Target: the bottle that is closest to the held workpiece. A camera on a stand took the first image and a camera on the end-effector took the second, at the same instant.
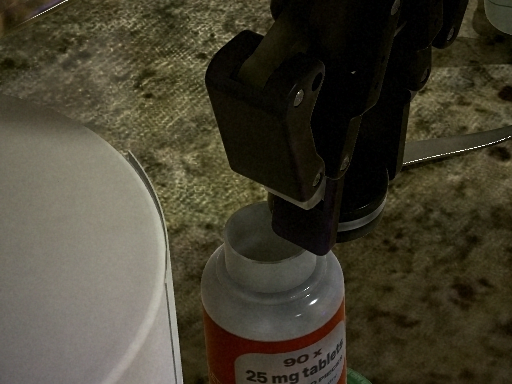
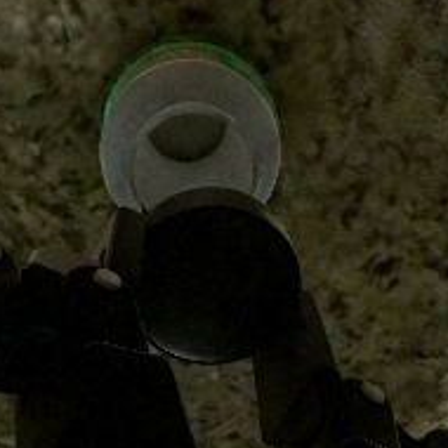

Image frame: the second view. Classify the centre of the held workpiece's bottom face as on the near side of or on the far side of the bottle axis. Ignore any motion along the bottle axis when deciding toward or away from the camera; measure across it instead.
far side

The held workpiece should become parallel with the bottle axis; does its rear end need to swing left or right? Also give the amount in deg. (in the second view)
1 deg right

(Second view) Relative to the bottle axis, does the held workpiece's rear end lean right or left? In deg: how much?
1 deg left

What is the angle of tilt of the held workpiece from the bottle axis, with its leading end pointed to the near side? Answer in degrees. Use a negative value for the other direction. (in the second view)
+6

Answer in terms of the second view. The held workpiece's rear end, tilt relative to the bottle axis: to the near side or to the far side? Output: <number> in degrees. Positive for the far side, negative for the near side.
+6

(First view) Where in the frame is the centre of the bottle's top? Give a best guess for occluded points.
(269, 231)

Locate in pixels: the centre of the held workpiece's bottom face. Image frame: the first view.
(325, 202)

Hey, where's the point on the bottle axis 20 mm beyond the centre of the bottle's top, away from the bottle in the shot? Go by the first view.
(266, 188)

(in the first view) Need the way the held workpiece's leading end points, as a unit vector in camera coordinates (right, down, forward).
[-0.06, 0.72, 0.69]

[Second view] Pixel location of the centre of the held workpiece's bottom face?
(210, 265)

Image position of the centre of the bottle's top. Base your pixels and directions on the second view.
(193, 174)

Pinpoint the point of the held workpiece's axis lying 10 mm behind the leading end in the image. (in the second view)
(211, 284)

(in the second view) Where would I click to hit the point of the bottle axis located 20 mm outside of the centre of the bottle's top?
(196, 194)

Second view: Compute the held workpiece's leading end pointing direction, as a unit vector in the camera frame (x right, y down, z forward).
[-0.04, -0.50, 0.87]

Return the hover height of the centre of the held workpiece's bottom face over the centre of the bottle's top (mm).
11

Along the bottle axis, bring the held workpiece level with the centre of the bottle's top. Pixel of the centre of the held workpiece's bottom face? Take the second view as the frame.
(208, 250)

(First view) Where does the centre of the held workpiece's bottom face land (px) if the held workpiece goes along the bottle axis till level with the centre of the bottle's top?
(326, 226)

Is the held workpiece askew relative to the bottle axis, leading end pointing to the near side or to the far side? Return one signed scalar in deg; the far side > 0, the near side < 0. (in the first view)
+1
